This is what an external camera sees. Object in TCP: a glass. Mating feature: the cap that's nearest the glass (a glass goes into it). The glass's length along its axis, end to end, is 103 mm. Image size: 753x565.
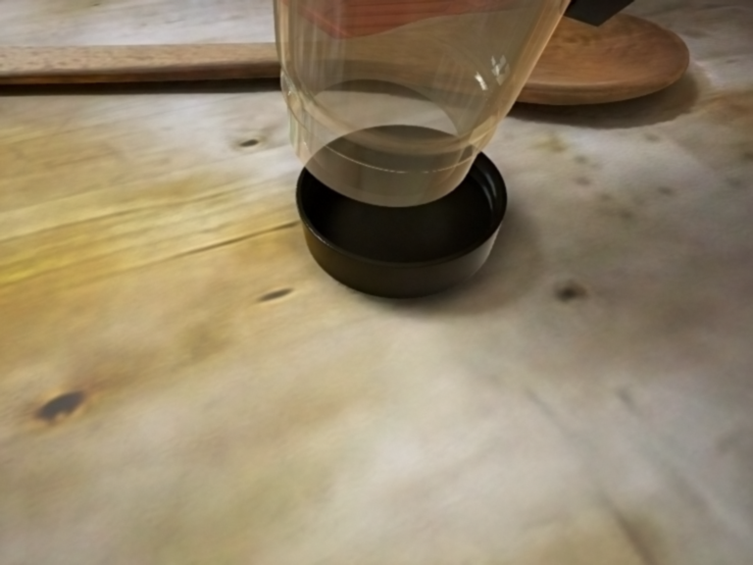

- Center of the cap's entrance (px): (400, 184)
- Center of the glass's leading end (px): (383, 132)
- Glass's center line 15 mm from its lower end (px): (396, 74)
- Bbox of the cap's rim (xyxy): [301, 126, 501, 263]
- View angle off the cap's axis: 50°
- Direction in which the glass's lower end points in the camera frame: [-0.17, 0.46, 0.87]
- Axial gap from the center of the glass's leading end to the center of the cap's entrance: 6 mm
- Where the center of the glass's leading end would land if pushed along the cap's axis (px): (383, 154)
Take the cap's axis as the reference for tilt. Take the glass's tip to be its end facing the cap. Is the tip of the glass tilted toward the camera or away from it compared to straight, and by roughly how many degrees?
Away from the camera, 7°
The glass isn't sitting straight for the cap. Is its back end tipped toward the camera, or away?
Toward
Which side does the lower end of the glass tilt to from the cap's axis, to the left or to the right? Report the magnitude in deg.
10° left
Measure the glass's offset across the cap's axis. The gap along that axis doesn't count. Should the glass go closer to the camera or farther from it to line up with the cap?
Closer
